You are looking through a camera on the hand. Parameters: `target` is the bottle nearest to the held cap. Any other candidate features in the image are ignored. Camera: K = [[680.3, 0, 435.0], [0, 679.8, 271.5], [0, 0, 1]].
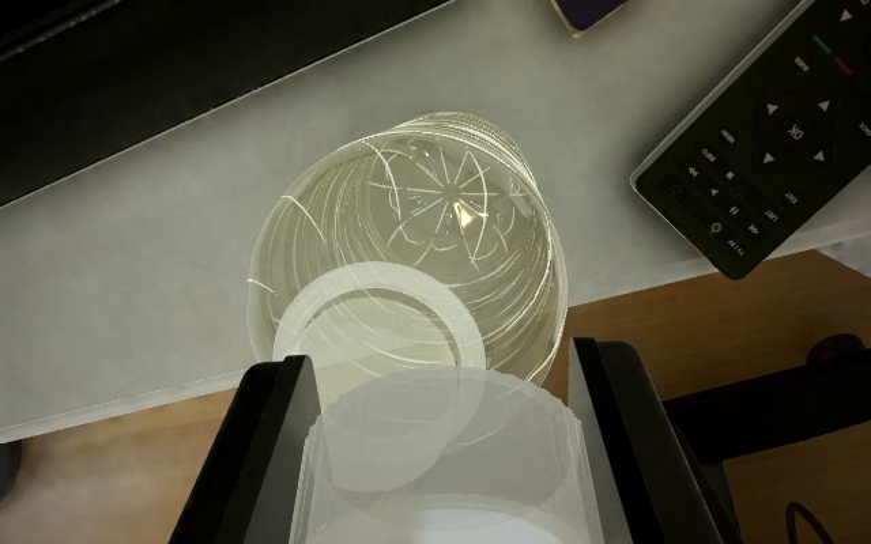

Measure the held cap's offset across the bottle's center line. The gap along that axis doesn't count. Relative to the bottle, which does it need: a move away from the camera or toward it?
away
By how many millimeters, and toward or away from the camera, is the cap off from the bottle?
5.9 mm toward the camera.
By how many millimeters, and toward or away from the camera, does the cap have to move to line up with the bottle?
5.9 mm away from the camera.
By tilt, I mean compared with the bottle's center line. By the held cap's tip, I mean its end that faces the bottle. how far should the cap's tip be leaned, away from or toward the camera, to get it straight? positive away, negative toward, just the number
+21°
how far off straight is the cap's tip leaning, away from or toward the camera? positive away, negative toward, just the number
-21°
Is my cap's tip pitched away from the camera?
No.
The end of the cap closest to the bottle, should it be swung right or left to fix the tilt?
It should be swung right.
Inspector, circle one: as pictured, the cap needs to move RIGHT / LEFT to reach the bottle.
Left
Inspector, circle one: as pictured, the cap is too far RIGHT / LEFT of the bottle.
Right
